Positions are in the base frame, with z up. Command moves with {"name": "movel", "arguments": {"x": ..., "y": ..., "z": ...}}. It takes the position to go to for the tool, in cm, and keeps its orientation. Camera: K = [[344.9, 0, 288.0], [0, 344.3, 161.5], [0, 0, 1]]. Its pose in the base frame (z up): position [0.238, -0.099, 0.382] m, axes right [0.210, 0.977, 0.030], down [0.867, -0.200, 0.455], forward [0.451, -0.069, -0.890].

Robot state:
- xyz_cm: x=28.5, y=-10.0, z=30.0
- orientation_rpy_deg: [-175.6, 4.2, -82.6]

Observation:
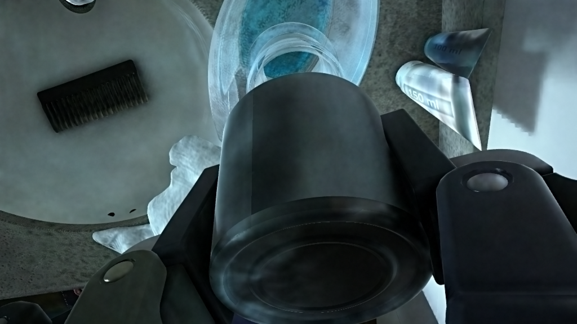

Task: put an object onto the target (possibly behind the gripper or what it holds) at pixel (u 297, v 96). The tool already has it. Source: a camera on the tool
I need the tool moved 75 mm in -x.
{"name": "movel", "arguments": {"x": 21.0, "y": -10.0, "z": 30.0}}
